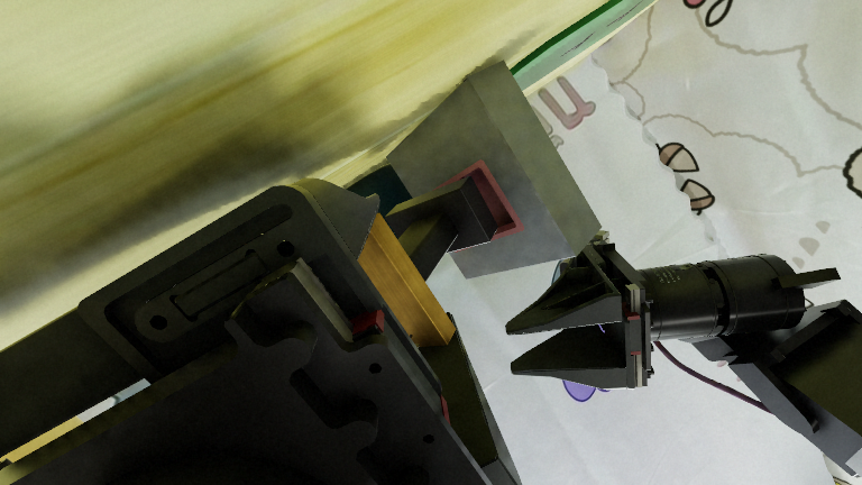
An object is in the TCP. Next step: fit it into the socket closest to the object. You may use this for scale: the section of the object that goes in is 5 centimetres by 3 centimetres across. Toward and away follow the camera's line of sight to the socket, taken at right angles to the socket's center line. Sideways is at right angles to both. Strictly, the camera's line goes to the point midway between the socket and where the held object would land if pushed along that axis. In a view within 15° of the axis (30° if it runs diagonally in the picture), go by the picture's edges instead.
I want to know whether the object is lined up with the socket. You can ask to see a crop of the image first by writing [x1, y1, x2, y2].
[290, 80, 590, 380]
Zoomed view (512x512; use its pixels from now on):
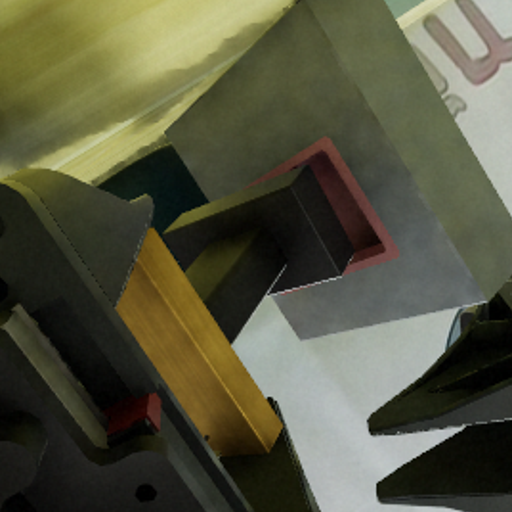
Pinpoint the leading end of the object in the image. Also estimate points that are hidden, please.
(265, 231)
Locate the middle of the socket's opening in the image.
(300, 226)
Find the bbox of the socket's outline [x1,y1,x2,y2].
[229, 148, 387, 287]
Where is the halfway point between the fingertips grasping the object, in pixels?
(171, 332)
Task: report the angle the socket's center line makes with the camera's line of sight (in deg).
51
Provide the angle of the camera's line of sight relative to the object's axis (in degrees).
40
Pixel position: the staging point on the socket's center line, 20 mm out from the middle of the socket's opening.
(260, 257)
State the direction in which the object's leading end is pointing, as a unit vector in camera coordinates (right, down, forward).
[0.42, -0.56, 0.72]
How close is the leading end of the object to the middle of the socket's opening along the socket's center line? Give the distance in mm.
17 mm
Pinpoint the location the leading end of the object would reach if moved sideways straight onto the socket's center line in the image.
(267, 252)
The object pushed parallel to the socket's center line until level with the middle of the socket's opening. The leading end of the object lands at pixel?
(299, 205)
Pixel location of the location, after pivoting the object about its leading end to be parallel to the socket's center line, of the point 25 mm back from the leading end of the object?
(207, 273)
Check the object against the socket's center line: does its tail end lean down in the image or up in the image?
down
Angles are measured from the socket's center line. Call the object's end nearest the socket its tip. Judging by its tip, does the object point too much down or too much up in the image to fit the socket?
up
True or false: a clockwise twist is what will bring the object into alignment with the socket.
False
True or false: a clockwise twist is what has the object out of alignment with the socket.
True
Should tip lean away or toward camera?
toward
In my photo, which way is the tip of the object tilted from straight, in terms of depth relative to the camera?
Away from the camera
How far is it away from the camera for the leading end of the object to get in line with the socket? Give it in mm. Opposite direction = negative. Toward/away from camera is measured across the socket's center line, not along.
6
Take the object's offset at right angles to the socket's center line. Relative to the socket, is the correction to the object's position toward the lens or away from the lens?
Away from the lens
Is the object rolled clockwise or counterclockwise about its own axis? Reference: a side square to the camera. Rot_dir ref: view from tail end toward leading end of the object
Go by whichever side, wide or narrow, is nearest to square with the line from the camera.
clockwise
